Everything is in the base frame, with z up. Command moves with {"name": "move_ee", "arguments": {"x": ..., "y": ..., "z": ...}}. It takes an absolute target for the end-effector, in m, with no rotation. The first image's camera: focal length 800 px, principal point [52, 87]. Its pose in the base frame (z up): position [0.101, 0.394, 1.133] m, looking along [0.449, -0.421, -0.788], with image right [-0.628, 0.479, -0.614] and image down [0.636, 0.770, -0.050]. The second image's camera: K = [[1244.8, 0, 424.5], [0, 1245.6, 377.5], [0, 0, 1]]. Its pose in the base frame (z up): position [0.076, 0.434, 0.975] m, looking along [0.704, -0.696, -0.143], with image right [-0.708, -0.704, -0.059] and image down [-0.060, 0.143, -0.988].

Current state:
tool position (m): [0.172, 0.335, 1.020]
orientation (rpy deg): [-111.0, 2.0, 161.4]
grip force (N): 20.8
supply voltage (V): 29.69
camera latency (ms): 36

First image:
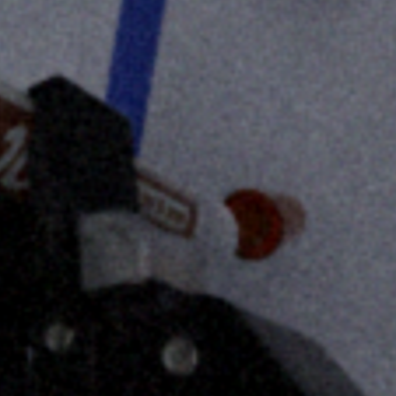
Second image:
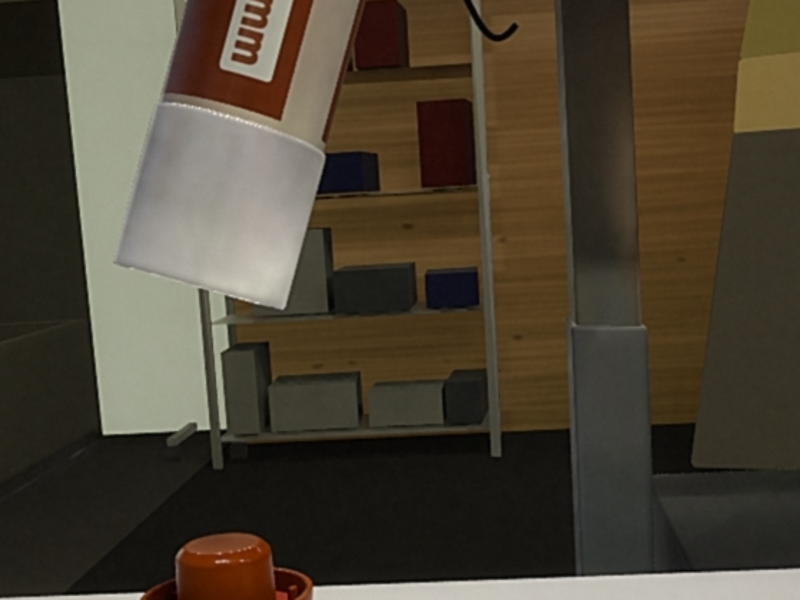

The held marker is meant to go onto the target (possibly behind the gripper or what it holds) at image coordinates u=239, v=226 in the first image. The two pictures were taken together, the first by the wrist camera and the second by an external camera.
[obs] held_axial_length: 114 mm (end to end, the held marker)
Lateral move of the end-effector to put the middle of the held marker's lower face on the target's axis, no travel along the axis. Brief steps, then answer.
Now at [0.172, 0.335, 1.020]
Move by [0.003, -0.003, 0.000]
x: 0.172 + 0.003 = 0.175
y: 0.335 - 0.003 = 0.332
z: 1.020 + 0.000 = 1.020
Answer: {"name": "move_ee", "arguments": {"x": 0.175, "y": 0.332, "z": 1.020}}

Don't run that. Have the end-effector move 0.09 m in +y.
{"name": "move_ee", "arguments": {"x": 0.172, "y": 0.425, "z": 1.020}}
